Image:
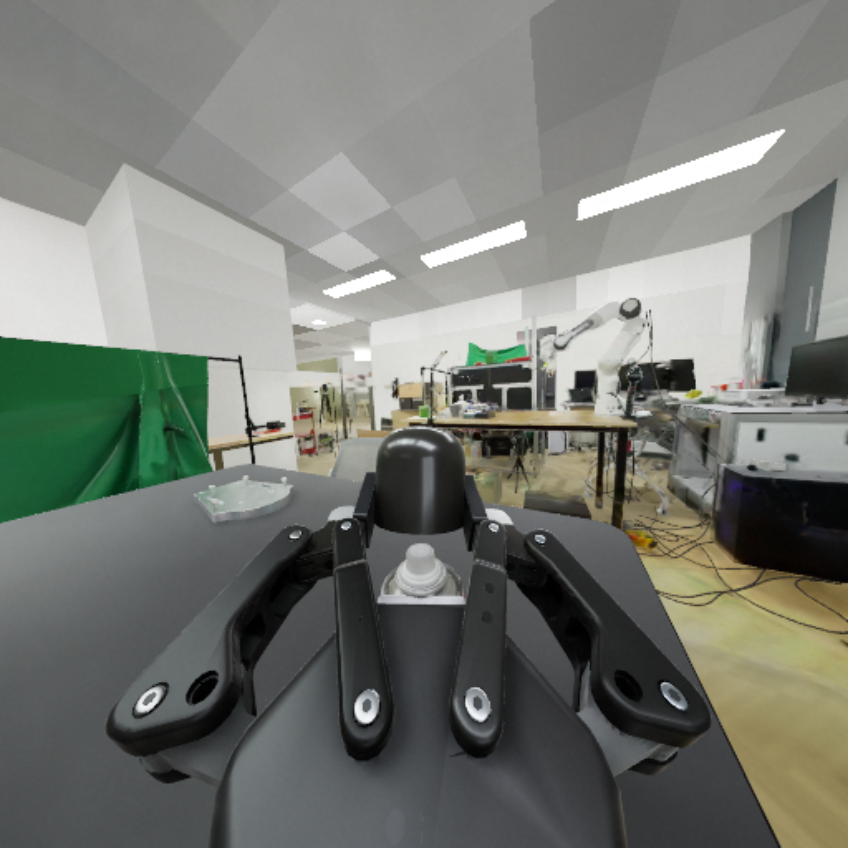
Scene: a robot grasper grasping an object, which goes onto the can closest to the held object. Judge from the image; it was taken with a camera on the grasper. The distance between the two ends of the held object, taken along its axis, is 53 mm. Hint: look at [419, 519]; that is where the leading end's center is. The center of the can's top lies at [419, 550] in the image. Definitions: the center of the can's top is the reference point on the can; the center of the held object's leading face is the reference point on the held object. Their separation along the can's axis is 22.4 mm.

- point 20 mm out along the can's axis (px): [418, 519]
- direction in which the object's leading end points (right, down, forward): [-0.03, 0.99, -0.11]
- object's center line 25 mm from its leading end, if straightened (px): [417, 477]
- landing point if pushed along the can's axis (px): [421, 555]
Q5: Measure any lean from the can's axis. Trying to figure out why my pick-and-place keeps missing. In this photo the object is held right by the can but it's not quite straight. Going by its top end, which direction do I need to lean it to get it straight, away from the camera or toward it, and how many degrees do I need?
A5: Toward the camera, 13.0°
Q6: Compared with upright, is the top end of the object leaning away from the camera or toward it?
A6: away
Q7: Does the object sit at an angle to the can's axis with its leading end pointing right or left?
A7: left
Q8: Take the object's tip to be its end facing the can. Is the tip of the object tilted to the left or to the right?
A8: The tip is tilted to the left.
